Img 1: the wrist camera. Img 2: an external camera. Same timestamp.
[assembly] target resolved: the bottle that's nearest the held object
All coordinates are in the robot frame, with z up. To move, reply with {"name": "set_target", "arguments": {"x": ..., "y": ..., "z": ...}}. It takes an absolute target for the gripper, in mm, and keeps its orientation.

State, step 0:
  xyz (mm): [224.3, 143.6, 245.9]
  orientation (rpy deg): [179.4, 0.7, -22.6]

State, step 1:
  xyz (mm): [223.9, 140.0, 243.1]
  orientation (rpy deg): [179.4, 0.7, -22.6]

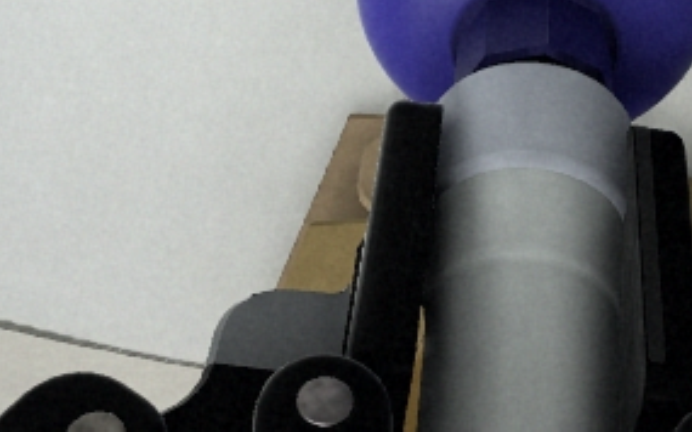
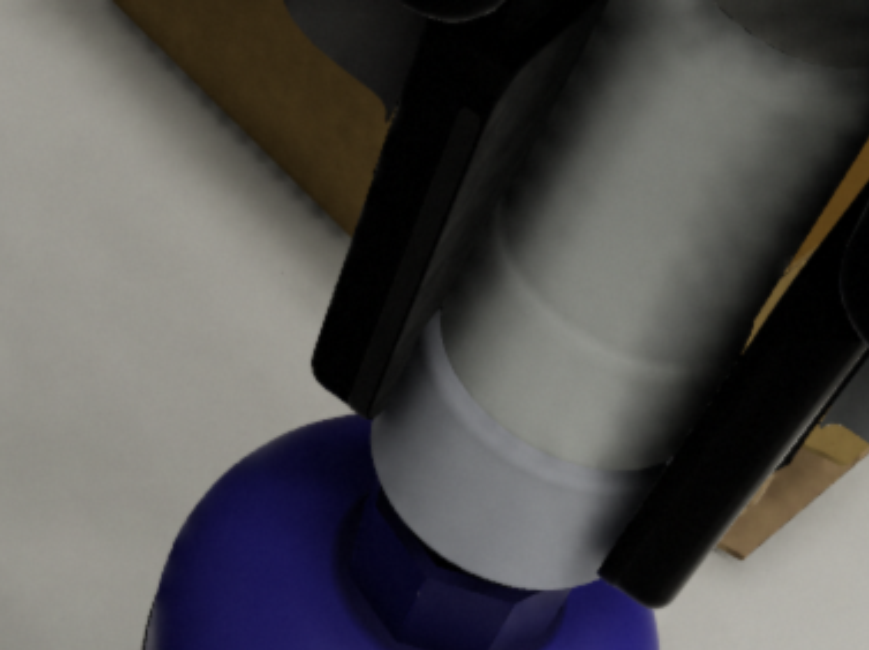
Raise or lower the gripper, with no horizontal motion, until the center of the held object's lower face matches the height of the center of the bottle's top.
{"name": "set_target", "arguments": {"x": 223.9, "y": 140.0, "z": 241.9}}
